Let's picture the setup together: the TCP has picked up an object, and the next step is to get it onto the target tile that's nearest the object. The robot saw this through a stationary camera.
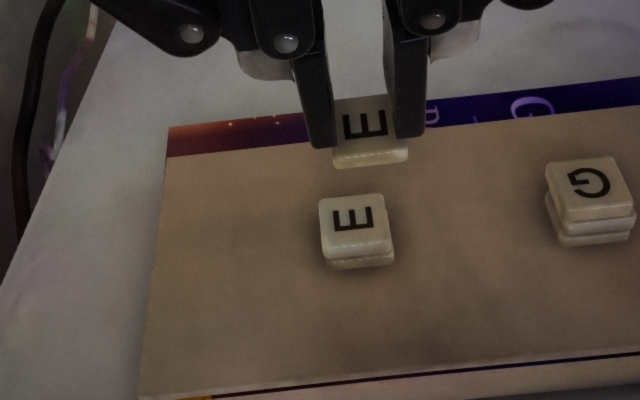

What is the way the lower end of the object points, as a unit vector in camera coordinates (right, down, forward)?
[0.10, 0.50, 0.86]

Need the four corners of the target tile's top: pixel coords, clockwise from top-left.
[317, 197], [382, 190], [391, 241], [321, 248]

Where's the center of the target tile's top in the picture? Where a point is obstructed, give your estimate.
[353, 218]

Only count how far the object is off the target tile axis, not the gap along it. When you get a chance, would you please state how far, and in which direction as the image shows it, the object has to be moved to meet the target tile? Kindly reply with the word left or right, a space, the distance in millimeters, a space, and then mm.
left 5.6 mm

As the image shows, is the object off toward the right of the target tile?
Yes

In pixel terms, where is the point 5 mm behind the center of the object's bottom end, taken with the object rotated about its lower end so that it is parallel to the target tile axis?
[366, 121]

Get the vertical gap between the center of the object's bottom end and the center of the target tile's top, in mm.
27.2 mm

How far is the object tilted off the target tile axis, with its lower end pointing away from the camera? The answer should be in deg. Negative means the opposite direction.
13

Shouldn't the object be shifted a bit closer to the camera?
Yes

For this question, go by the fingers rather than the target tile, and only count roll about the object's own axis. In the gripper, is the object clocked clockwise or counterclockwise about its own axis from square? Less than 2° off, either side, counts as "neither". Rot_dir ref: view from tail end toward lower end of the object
neither

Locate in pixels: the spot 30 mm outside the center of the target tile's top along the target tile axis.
[346, 142]

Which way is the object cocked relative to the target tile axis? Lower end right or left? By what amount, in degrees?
right, 1°

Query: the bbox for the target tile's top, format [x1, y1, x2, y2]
[317, 190, 391, 248]

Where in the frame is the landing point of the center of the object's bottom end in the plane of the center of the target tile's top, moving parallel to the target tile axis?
[371, 204]

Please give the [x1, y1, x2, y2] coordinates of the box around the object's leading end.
[328, 102, 408, 170]
